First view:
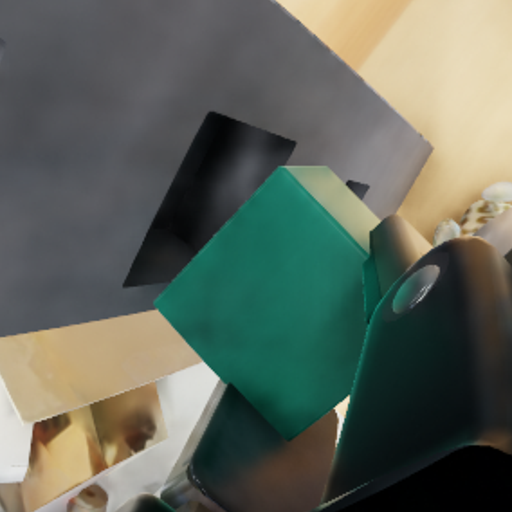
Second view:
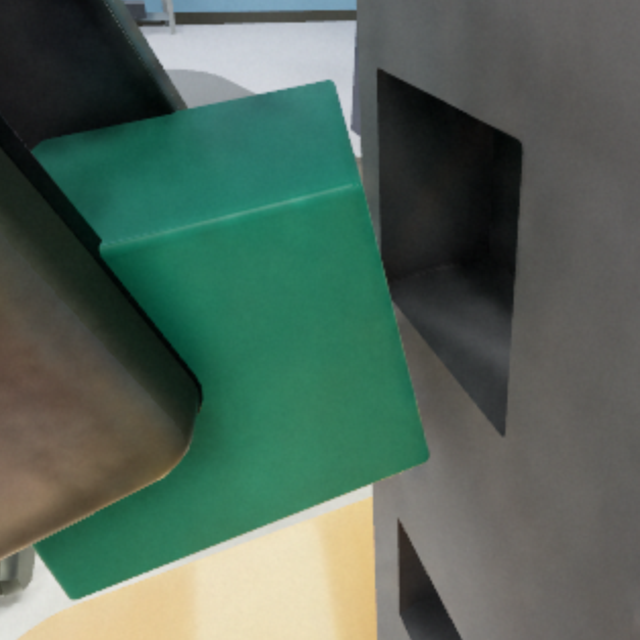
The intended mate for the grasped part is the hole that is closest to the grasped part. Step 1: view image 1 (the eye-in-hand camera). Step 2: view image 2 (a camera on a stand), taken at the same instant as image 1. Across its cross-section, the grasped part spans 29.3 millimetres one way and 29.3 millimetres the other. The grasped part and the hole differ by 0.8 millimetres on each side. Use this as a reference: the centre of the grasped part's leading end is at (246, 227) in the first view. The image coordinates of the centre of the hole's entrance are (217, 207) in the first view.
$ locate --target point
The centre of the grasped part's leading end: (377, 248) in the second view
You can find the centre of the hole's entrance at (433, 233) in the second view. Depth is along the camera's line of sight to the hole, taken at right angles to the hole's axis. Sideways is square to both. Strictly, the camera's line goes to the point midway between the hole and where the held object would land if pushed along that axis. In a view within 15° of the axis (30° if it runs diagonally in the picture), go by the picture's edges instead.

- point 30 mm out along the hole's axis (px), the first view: (360, 310)
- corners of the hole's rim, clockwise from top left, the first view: (209, 109), (297, 142), (224, 274), (121, 288)
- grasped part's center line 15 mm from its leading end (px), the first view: (308, 293)
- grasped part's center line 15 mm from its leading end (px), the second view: (222, 293)
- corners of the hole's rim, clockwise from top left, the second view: (376, 66), (523, 142), (504, 440), (381, 286)
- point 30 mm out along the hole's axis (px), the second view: (104, 317)
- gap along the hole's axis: 6.6 mm
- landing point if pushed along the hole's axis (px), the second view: (435, 233)
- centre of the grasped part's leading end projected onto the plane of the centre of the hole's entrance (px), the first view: (218, 206)

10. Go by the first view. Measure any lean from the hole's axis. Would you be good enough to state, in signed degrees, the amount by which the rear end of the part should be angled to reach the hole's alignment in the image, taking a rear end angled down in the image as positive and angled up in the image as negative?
-10.8°

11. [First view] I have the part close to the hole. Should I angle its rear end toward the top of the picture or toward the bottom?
Top

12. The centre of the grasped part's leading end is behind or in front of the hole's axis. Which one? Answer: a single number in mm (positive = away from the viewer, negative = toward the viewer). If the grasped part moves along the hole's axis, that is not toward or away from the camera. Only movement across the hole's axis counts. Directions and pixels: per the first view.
-0.2

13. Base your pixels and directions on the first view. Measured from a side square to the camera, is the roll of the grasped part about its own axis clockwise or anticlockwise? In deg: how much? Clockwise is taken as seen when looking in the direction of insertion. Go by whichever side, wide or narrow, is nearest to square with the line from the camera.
19.7° anticlockwise

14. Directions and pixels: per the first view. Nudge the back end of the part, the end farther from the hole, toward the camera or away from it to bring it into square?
Toward the camera

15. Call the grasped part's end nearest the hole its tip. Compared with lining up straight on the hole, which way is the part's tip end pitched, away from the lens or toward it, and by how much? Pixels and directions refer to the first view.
Toward the lens, 15.0°

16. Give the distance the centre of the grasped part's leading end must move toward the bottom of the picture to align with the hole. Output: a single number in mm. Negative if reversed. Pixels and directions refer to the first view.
0.3

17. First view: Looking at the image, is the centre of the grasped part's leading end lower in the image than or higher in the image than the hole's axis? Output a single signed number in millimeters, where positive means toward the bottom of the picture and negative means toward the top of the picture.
-0.3
